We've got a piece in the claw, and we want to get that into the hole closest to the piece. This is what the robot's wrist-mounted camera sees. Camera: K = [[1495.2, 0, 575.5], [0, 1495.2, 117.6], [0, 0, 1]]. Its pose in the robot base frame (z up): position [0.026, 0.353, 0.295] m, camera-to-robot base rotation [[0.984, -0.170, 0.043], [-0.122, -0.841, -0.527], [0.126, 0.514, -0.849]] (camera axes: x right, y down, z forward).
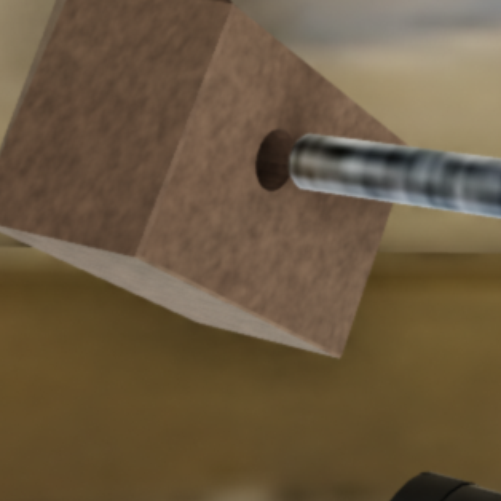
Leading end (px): (300, 160)
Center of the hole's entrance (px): (275, 160)
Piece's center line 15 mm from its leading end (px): (393, 173)
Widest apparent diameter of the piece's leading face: 56 px
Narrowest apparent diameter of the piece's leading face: 31 px
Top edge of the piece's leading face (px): (305, 132)
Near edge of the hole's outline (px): (256, 156)
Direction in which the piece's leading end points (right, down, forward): [-0.91, -0.10, 0.40]
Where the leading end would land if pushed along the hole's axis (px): (282, 157)
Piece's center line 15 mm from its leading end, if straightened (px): (391, 177)
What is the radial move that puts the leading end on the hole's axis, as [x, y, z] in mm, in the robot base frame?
[-0.8, 0.5, 1.3]
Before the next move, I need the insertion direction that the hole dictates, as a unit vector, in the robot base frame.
[-0.84, 0.00, -0.55]
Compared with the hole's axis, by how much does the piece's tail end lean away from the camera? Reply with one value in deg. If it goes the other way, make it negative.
1
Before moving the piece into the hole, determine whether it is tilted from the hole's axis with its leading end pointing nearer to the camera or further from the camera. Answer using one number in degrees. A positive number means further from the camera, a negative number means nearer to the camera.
-1
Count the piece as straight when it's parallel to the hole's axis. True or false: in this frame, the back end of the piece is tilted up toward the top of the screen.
True
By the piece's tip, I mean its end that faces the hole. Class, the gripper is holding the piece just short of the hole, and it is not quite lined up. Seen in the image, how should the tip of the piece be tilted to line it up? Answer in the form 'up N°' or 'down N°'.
up 2°
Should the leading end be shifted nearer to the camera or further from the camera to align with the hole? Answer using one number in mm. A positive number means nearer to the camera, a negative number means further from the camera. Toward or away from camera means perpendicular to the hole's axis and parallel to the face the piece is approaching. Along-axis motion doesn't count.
1.5
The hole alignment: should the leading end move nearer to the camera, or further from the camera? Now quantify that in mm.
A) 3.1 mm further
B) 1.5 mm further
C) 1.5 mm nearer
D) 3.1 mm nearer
C
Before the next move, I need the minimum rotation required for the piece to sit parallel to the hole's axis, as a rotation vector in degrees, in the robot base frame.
[0, -3, -1]
